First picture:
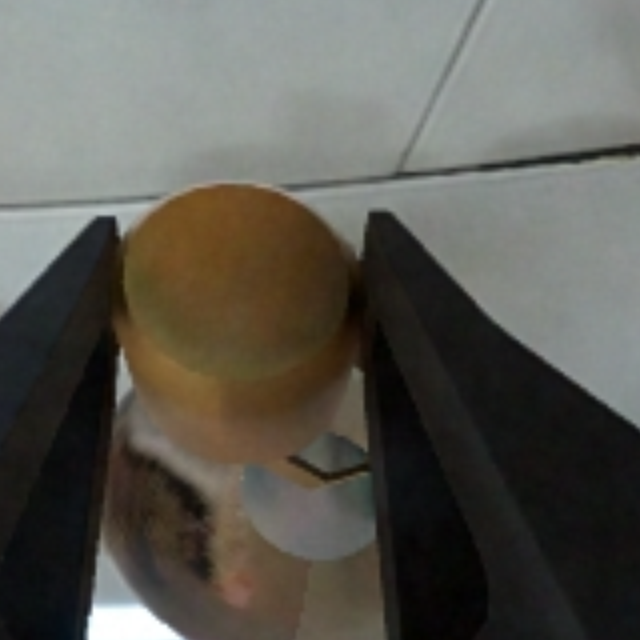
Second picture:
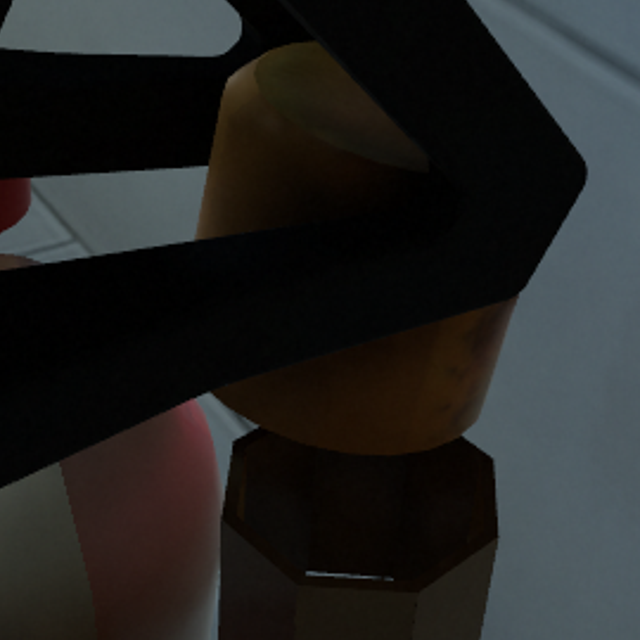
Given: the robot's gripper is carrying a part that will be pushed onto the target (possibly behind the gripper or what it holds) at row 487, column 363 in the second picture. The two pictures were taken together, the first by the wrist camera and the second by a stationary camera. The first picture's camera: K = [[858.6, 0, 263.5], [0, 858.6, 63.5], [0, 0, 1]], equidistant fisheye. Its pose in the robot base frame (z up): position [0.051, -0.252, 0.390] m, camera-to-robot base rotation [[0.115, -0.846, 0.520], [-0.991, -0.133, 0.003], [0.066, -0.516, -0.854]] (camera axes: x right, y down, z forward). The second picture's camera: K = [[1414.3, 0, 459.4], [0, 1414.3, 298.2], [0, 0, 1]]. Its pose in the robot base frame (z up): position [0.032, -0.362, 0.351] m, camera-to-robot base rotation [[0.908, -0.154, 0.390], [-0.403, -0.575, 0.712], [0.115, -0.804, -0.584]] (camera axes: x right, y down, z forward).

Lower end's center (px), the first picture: [240, 363]
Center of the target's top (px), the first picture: [337, 395]
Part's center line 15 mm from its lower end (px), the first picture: [244, 322]
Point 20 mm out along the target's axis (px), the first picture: [358, 372]
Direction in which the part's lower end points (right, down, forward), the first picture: [-0.06, 0.67, 0.74]
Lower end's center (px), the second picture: [335, 354]
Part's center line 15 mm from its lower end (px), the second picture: [370, 232]
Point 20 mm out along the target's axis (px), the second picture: [379, 327]
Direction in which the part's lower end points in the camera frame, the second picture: [-0.28, 0.83, 0.48]
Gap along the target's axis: 4 mm
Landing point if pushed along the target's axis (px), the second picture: [333, 383]
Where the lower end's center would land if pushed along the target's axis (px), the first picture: [239, 368]

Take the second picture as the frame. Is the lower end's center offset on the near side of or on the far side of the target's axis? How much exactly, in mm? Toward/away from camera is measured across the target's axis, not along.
16 mm to the far side

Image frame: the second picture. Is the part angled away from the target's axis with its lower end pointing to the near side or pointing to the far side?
Near side

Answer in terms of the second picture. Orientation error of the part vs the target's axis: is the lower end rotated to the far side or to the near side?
Near side

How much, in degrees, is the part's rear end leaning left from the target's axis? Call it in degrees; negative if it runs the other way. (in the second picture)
-10

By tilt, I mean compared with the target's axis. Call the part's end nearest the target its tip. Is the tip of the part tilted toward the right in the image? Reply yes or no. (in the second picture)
no

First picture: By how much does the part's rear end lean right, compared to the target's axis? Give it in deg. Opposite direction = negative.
0
